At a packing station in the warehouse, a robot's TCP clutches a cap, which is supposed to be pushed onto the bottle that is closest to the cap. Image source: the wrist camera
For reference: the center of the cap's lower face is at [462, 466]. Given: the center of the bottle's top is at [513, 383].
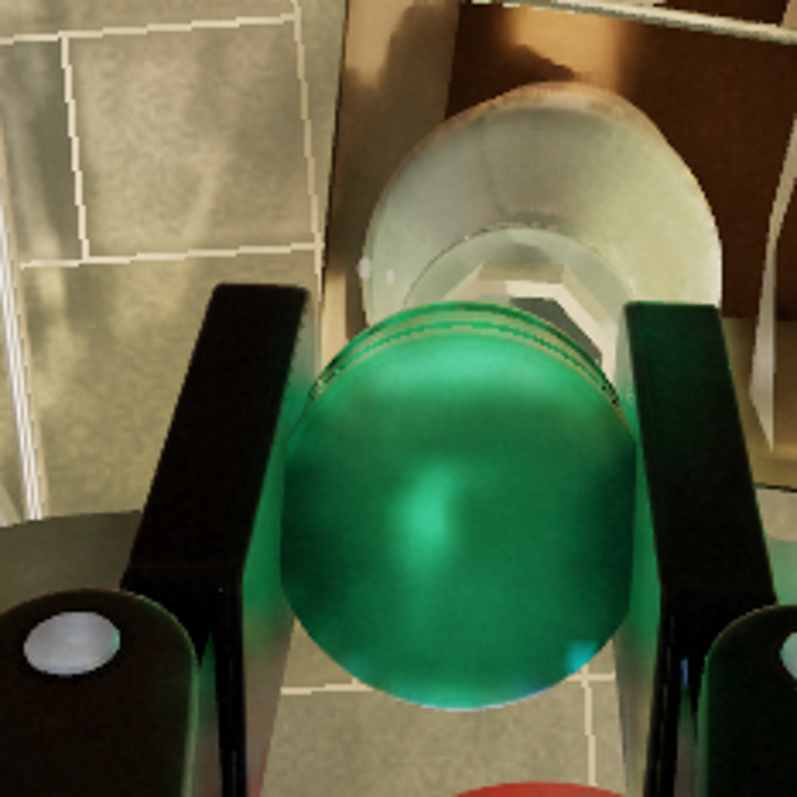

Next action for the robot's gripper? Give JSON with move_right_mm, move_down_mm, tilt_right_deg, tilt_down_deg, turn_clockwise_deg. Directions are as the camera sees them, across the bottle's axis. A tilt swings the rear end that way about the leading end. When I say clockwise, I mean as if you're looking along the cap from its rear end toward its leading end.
{"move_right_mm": 2.1, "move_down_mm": 0.3, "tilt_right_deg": -5, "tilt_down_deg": 1, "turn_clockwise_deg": 0}
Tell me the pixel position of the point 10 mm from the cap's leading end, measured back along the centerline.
[462, 502]
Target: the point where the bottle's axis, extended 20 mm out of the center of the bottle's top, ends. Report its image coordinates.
[499, 434]
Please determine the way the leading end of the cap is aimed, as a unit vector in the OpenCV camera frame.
[-0.02, -0.08, 1.00]
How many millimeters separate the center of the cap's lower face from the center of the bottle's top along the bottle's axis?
Unclear when looking along the axis: roughly 19 to 36 mm. A look from the side would help.
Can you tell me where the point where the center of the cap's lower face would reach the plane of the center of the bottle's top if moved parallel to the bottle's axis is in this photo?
[490, 379]
